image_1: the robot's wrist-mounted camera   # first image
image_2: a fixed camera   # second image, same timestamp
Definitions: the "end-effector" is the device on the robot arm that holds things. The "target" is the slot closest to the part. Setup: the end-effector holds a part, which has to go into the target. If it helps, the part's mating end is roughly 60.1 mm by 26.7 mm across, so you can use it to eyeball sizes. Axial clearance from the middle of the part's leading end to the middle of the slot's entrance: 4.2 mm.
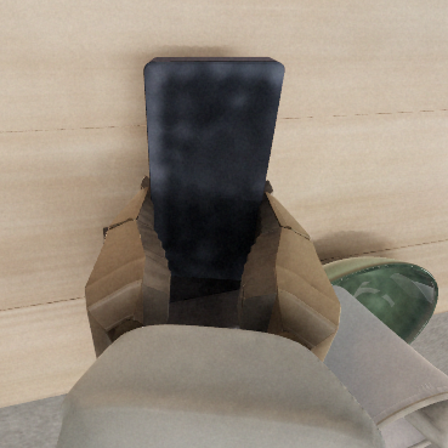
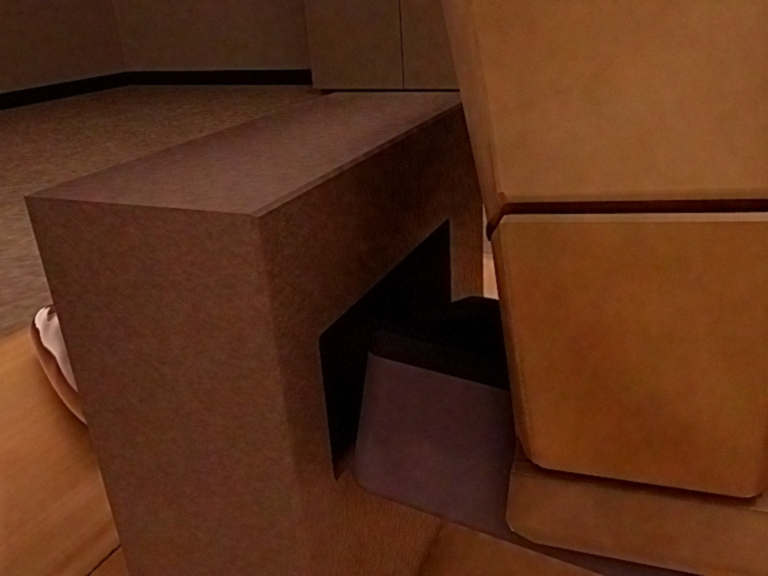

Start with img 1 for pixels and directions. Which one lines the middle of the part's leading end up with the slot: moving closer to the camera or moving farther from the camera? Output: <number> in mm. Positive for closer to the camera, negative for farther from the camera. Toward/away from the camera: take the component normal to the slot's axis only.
+8

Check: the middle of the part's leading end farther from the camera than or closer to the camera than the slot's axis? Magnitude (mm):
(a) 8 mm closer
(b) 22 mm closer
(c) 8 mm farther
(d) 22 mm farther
c

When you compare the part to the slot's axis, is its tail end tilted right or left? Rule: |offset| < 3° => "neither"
neither

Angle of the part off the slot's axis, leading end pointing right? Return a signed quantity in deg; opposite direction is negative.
+1

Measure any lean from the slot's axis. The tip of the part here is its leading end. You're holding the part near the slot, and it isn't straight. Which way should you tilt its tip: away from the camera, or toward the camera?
away

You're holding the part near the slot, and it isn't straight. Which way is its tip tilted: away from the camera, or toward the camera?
toward

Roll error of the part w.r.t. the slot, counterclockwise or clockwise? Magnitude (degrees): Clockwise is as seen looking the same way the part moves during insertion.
clockwise, 18°
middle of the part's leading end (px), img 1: [200, 264]
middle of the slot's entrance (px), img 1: [200, 278]
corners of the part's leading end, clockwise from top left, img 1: [160, 250], [241, 254], [246, 281], [156, 276]
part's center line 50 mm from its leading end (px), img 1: [204, 198]
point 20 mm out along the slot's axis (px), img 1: [202, 255]
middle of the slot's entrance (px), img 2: [400, 331]
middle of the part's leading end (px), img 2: [416, 372]
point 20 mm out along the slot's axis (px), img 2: [497, 345]
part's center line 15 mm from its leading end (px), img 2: [489, 391]
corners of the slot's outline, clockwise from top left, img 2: [318, 337], [449, 217], [452, 327], [334, 483]
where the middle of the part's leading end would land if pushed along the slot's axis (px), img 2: [397, 369]
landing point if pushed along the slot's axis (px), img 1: [200, 269]

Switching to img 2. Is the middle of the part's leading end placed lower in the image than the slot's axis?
yes

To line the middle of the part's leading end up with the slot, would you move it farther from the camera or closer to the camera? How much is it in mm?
closer, 2 mm

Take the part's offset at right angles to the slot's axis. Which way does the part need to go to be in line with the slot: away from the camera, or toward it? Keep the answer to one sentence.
It needs to go toward the camera.
